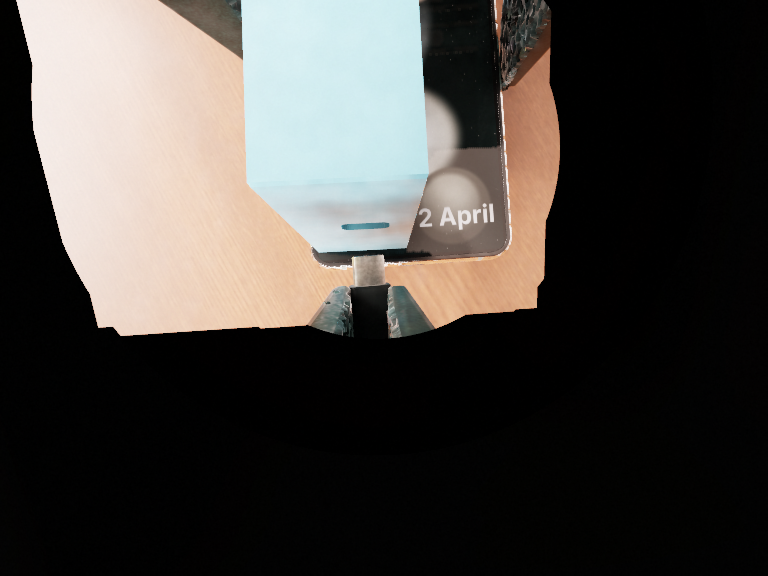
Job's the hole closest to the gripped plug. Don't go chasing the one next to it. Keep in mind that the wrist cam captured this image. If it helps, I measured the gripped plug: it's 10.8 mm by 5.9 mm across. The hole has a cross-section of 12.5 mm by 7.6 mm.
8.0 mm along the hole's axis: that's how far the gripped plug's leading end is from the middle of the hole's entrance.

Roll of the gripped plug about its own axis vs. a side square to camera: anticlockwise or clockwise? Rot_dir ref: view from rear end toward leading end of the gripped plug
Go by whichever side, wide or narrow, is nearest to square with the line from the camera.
clockwise
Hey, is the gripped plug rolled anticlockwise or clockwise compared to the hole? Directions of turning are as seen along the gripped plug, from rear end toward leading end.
clockwise
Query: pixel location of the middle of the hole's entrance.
[365, 226]
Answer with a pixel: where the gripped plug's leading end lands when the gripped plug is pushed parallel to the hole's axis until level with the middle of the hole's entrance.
[366, 224]
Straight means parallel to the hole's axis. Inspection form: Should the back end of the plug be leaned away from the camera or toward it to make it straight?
The back end should be leaned 12° toward the camera.
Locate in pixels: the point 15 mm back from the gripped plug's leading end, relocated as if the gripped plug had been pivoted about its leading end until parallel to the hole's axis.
[370, 314]
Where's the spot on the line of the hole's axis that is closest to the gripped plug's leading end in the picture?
[366, 256]
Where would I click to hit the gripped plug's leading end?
[367, 255]
